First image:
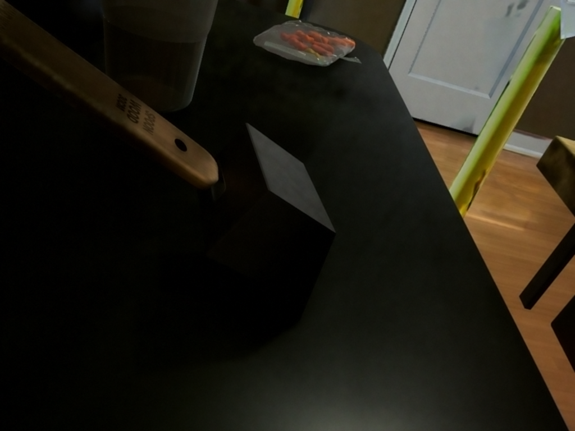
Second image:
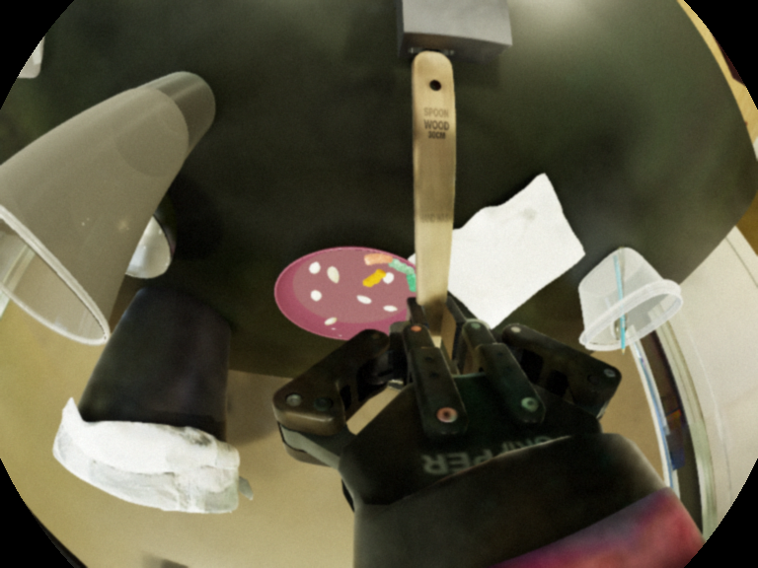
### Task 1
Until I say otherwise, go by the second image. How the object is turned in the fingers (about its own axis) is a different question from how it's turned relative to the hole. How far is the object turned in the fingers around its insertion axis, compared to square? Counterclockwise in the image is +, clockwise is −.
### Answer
-8°
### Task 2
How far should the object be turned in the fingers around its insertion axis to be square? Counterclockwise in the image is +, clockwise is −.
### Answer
8°
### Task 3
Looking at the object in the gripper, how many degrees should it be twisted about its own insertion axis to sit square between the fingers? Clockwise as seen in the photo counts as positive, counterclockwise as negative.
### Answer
-8°
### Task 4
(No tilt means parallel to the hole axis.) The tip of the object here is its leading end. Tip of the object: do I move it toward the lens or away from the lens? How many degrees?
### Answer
Toward the lens, 4°
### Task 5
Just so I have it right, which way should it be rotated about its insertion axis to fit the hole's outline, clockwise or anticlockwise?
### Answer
Anticlockwise
